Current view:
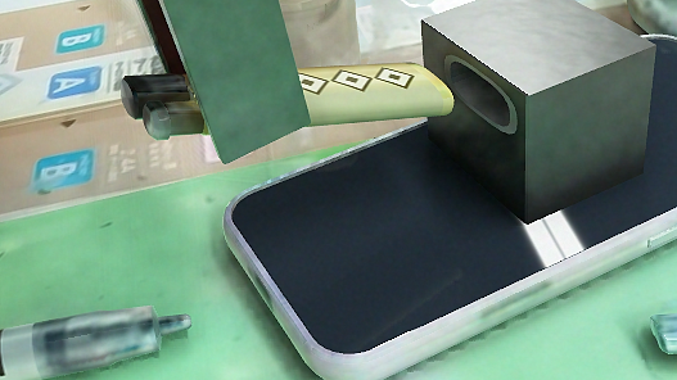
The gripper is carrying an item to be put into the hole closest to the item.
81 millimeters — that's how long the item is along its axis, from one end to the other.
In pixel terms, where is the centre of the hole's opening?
[478, 93]
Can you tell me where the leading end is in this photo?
[431, 87]
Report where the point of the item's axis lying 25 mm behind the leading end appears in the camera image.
[349, 93]
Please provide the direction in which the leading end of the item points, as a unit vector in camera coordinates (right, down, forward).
[0.89, -0.10, 0.44]
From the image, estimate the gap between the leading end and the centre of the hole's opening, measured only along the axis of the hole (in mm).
6.7
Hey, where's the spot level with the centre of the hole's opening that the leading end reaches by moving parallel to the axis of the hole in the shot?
[452, 79]
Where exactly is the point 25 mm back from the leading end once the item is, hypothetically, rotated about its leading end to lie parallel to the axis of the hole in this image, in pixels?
[348, 119]
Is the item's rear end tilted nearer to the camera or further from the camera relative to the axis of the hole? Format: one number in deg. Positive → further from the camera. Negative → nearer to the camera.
-10
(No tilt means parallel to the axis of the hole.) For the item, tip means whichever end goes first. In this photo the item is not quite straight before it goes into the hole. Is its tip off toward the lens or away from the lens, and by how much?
Away from the lens, 10°
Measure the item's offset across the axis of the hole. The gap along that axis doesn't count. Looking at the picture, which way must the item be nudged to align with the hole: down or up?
Down
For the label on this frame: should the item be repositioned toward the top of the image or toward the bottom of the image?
Bottom
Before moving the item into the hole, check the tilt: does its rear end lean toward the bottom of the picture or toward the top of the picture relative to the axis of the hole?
Up
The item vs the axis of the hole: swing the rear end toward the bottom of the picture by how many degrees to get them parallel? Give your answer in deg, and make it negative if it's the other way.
14
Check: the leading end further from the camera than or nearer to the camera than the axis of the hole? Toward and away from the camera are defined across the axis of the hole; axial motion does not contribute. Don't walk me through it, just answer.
Further
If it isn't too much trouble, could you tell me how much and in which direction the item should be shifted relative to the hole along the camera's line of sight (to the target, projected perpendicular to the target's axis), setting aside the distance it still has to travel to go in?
11.1 mm toward the camera
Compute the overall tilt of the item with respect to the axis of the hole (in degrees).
17
